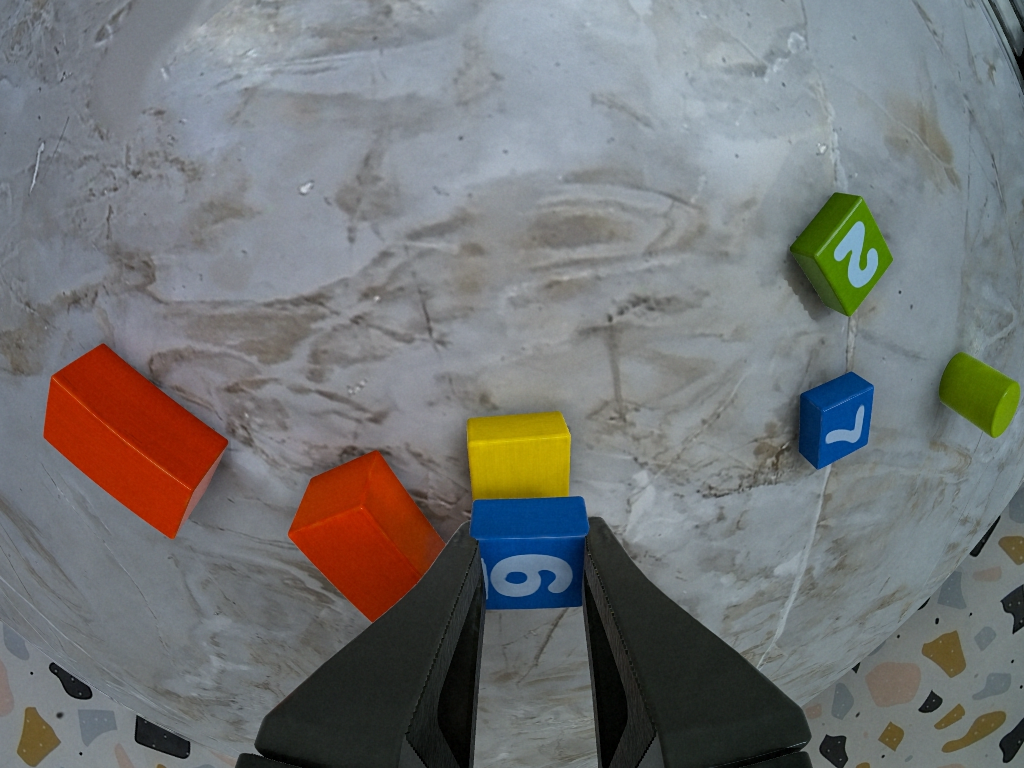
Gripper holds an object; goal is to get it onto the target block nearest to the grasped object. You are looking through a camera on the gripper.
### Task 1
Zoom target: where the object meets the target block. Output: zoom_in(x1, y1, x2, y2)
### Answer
zoom_in(410, 380, 670, 640)
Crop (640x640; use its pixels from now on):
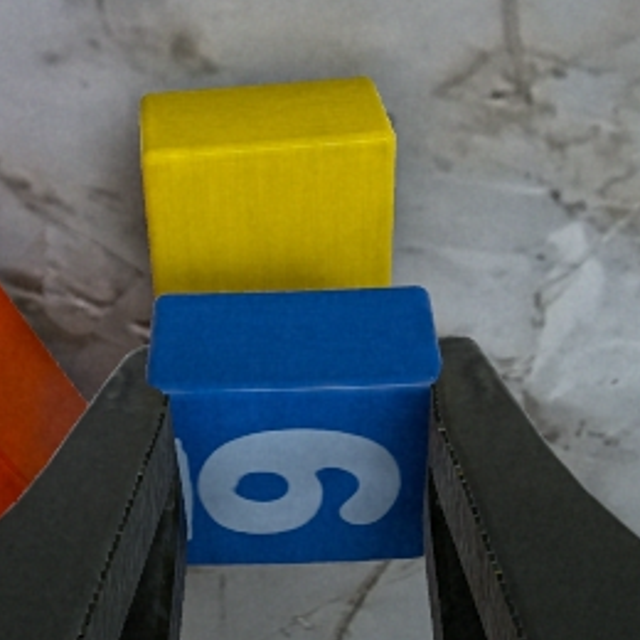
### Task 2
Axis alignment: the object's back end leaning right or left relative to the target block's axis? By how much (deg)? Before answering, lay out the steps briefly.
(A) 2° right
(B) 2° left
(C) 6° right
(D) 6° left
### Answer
Leading end at (293, 382)
10 mm back along its center line: (295, 450)
If it were straight, that would be at (306, 448)
The difference has a component of 10.5 px left
At about 9.89 px/mm, that's 10.5 / 9.89 = 1.1 mm
Its back end leans asin(1.1 / 10) = 6° that way, so its leading end points right
Answer: D
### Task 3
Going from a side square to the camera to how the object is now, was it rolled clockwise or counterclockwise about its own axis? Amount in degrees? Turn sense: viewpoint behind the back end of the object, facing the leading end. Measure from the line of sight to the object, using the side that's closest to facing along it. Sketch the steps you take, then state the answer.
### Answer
Across its leading end, its midline runs from (164, 385) to (422, 377)
Square to the camera, that would run from (164, 385) to (422, 376)
So it's rolled about 0°
Answer: 0°
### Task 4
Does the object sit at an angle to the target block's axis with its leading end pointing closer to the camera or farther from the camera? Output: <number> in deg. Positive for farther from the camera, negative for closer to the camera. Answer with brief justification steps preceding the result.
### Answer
If it were straight, the object would be seen about 44° from end-on
It's seen about 45° from end-on
Its back end leans 45 - 44 = 1° farther from the camera, so its leading end points closer to the camera
Answer: -1
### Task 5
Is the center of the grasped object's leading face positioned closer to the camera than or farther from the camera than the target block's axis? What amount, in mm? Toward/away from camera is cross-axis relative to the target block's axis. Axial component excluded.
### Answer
5.9 mm farther
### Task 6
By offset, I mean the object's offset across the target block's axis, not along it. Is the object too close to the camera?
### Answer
No.
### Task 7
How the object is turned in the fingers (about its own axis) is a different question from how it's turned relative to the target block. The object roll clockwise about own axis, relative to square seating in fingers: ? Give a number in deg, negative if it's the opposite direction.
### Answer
+1
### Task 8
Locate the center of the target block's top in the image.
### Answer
(274, 249)
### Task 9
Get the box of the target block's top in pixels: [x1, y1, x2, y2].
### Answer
[140, 135, 398, 350]
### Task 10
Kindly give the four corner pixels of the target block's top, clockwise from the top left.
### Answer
(140, 157), (398, 135), (391, 328), (160, 350)
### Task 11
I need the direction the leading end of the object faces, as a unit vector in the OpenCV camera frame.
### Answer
[0.01, -0.44, 0.90]
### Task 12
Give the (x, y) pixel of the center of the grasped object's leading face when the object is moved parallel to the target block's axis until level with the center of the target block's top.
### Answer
(276, 289)
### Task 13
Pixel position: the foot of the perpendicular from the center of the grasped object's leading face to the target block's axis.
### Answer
(291, 342)
